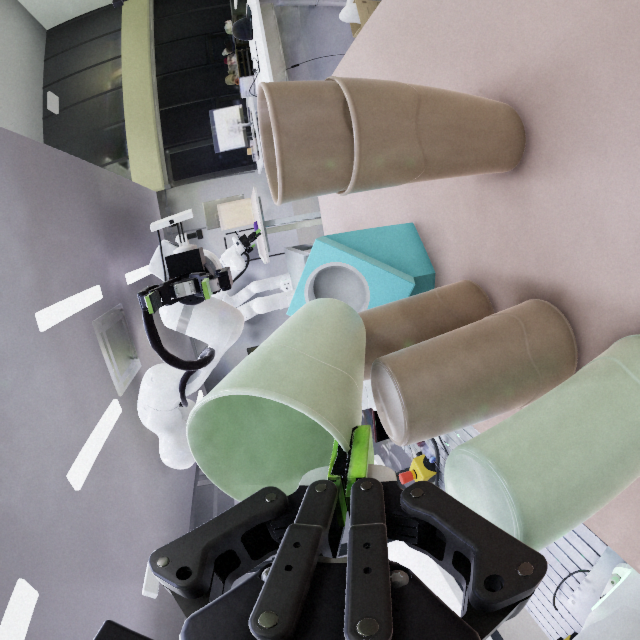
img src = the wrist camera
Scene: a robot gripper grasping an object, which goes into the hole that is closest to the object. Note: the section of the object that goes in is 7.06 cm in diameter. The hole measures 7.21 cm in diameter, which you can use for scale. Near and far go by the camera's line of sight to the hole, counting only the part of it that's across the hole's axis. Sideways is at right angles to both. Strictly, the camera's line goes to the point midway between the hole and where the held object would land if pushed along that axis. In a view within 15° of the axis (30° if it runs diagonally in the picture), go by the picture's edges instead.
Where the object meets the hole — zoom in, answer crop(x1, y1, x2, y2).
crop(160, 250, 460, 550)
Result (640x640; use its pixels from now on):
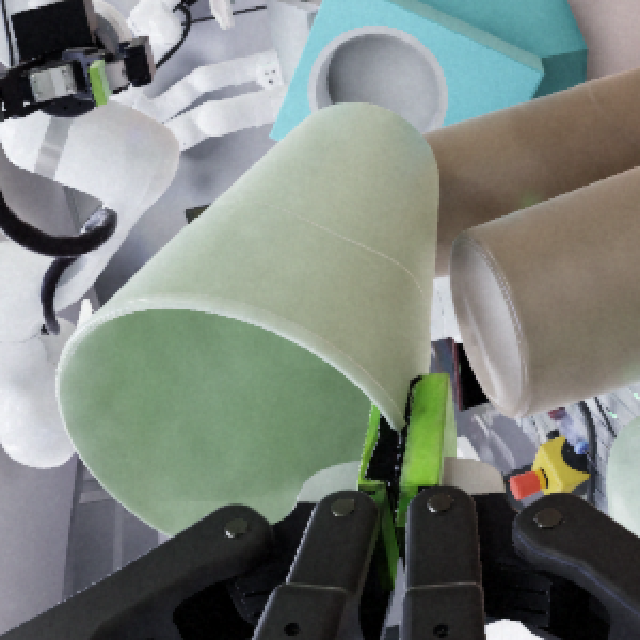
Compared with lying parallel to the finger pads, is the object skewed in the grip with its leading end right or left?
right
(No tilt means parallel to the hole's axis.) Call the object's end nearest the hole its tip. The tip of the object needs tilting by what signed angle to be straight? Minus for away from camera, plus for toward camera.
-2°
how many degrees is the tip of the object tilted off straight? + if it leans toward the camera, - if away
+2°
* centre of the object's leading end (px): x=359, y=176
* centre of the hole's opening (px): x=376, y=95
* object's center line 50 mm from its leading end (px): x=332, y=234
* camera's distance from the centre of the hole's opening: 40.5 cm
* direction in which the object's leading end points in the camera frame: [0.21, -0.37, 0.90]
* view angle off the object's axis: 27 degrees
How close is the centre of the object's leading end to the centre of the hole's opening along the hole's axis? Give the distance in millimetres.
Hard to tell from this far: roughly 87 to 128 mm. A closer look would settle it.
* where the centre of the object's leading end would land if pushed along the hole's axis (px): x=398, y=102
